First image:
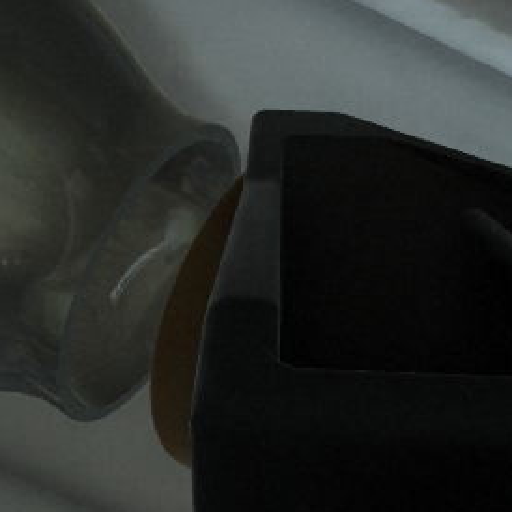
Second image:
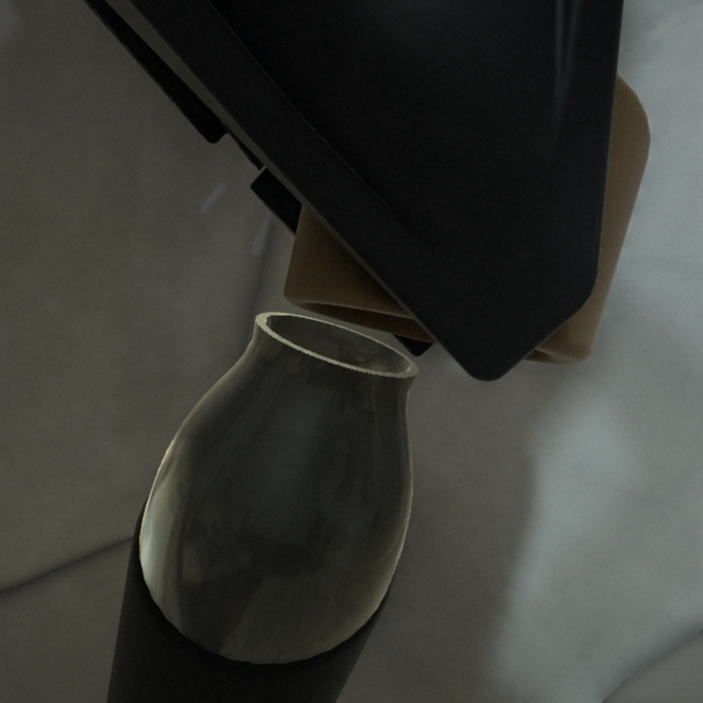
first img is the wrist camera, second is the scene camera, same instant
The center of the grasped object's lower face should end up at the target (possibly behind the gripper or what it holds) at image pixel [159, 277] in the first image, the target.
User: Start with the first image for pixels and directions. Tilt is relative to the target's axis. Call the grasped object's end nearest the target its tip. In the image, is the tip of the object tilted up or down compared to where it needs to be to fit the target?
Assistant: down
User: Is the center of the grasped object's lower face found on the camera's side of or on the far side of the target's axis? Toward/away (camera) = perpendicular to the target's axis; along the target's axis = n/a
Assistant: far side
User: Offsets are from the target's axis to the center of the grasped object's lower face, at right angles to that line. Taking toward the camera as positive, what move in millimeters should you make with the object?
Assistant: 18.6 mm
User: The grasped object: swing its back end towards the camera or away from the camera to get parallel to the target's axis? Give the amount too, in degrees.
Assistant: away, 12 degrees
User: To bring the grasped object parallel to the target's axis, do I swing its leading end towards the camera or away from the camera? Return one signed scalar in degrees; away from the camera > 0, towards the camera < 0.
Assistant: -12
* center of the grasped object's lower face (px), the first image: (260, 303)
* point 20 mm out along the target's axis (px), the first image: (298, 347)
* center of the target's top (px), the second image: (340, 339)
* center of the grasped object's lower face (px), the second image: (414, 333)
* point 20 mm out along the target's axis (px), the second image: (367, 259)
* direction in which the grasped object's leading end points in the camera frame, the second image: [-0.23, 0.97, 0.06]
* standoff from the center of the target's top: 8.7 mm
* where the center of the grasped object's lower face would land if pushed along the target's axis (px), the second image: (398, 373)
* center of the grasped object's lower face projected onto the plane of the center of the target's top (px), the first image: (209, 277)
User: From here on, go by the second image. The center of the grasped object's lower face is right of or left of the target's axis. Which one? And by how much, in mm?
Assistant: right, 14.7 mm
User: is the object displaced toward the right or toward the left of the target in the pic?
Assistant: toward the right
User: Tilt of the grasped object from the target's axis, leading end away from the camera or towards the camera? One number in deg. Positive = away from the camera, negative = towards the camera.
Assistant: -10
